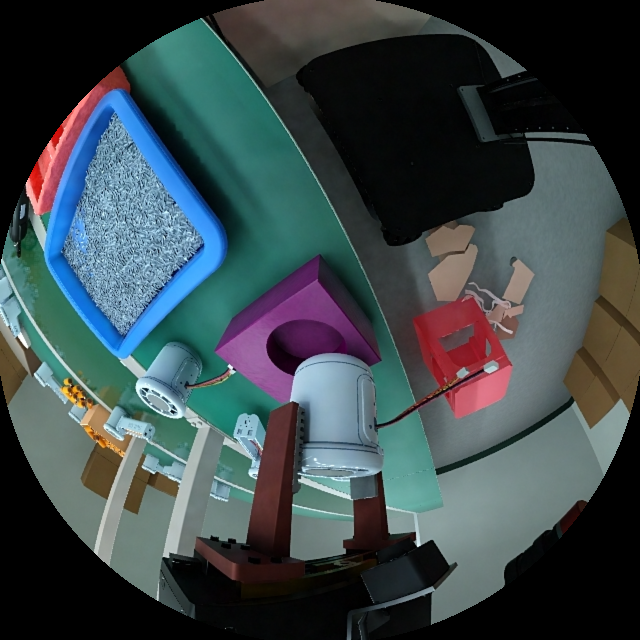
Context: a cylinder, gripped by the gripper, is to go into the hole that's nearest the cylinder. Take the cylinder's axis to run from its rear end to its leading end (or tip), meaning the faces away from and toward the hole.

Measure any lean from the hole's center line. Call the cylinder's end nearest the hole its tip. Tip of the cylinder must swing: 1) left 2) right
1
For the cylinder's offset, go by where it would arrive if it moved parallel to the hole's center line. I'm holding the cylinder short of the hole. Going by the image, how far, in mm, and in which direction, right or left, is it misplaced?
18 mm, right
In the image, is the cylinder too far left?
No
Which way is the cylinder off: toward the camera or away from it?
Away from the camera, 12 mm.
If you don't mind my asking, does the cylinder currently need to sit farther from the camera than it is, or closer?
closer
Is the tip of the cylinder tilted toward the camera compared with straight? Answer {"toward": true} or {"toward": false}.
{"toward": true}
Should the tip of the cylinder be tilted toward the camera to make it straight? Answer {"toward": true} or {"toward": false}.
{"toward": false}
